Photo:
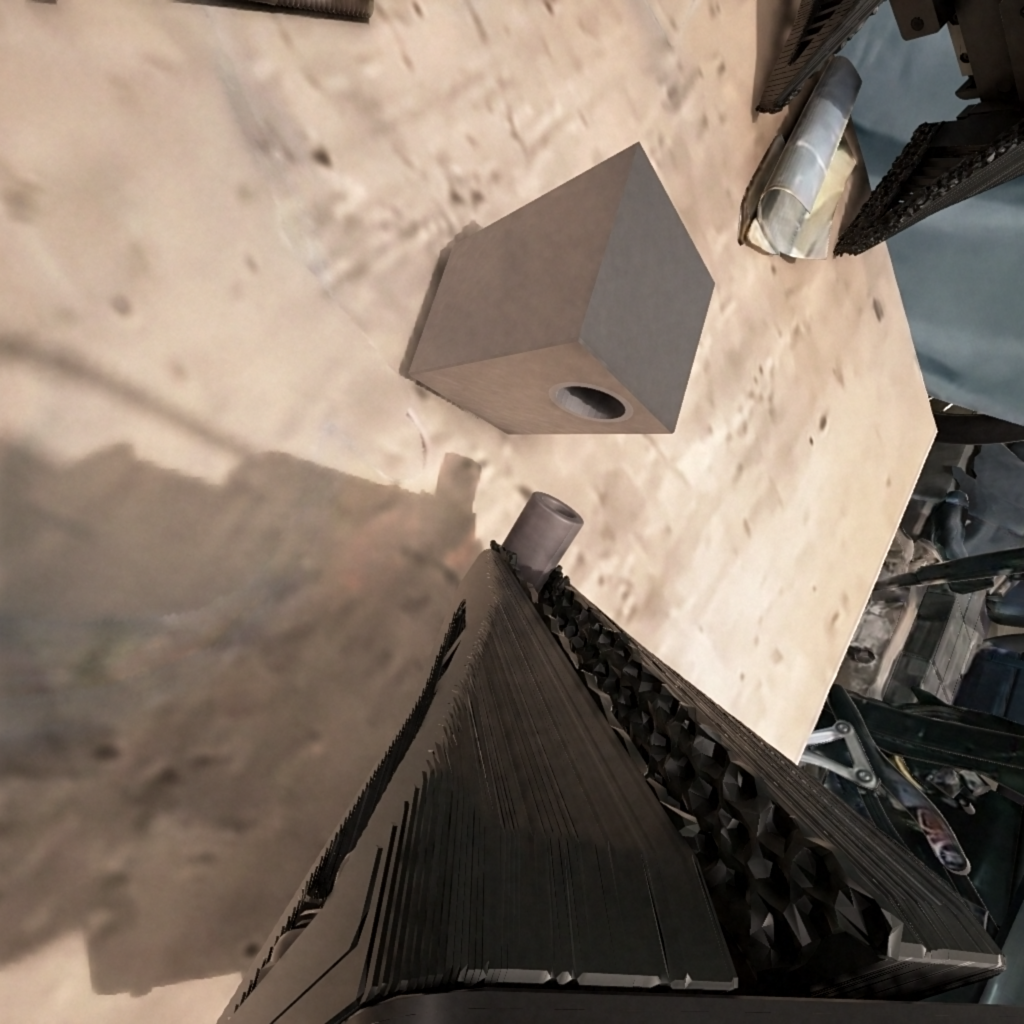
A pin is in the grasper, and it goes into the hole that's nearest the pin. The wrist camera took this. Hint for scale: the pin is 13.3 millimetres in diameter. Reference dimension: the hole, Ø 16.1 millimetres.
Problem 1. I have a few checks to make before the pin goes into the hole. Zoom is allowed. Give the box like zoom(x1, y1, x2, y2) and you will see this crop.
zoom(380, 390, 680, 690)
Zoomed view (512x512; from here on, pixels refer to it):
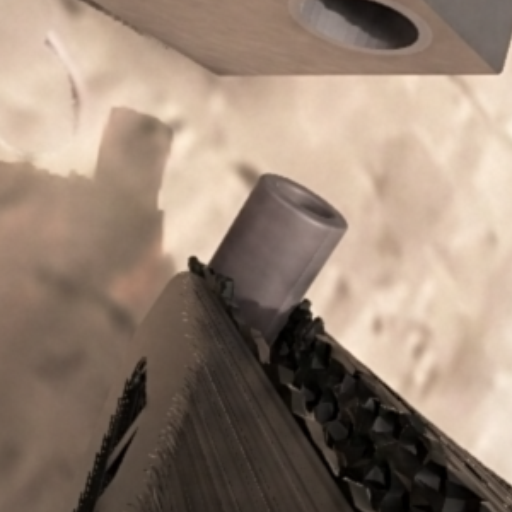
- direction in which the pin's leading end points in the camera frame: [0.48, -0.82, -0.30]
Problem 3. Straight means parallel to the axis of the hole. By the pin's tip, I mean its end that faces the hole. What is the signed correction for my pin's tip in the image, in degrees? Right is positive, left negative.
-15°
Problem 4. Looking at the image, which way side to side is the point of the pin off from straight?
Right
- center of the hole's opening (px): (358, 23)
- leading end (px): (305, 199)
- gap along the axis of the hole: 25 mm
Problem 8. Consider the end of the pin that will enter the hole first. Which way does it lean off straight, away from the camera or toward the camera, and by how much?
Toward the camera, 23°
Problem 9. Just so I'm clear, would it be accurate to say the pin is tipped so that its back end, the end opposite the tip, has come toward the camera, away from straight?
No
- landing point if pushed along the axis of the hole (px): (358, 24)
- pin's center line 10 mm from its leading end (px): (267, 260)
